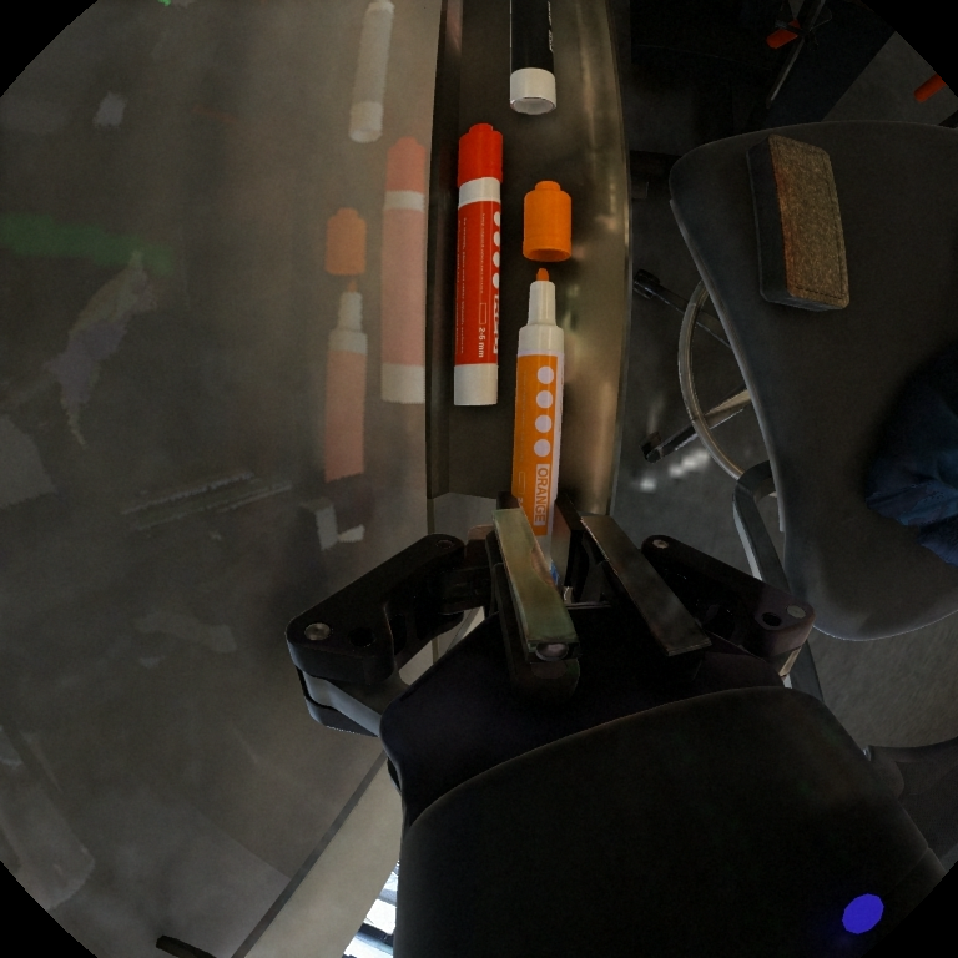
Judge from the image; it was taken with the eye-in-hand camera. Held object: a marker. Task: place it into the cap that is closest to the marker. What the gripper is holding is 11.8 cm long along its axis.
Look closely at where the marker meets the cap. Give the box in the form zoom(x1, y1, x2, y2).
zoom(490, 220, 620, 350)
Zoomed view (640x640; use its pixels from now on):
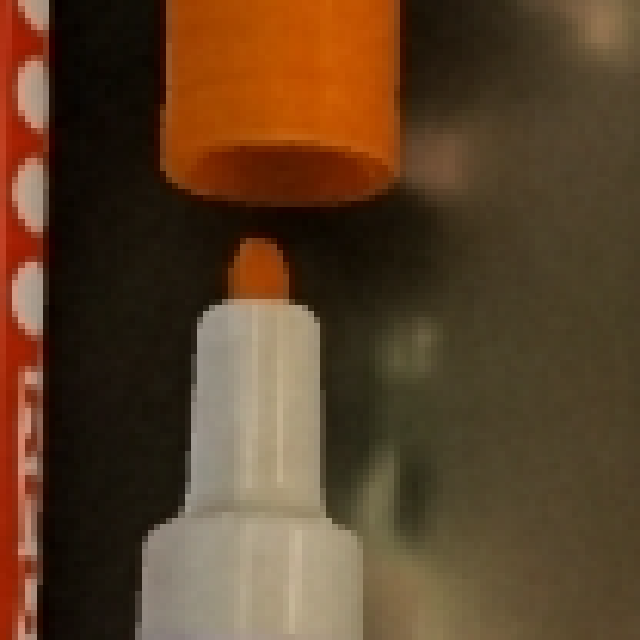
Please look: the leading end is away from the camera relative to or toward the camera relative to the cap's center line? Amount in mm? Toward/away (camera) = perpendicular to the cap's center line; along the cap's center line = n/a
away, 4.3 mm
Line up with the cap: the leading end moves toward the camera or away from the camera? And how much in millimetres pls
toward, 4.3 mm
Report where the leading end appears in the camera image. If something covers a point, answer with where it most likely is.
(259, 243)
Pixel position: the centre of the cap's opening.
(280, 175)
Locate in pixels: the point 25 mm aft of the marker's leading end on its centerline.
(259, 541)
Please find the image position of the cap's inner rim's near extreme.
(281, 146)
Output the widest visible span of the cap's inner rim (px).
182 px
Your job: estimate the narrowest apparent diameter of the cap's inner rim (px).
54 px
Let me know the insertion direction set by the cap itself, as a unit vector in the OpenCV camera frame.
[0.03, -0.97, -0.22]
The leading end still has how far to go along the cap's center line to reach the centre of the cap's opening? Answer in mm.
4.5 mm
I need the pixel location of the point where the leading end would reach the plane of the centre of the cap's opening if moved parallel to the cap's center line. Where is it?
(260, 190)
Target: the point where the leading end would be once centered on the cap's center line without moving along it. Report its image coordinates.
(279, 228)
